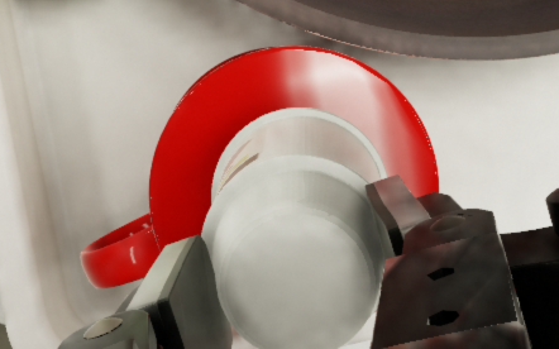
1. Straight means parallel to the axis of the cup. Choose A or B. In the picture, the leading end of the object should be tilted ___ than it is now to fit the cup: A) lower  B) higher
A

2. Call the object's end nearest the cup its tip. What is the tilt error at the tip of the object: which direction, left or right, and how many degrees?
Right, 6°

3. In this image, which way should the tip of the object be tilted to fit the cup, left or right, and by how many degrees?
Left, 6 degrees
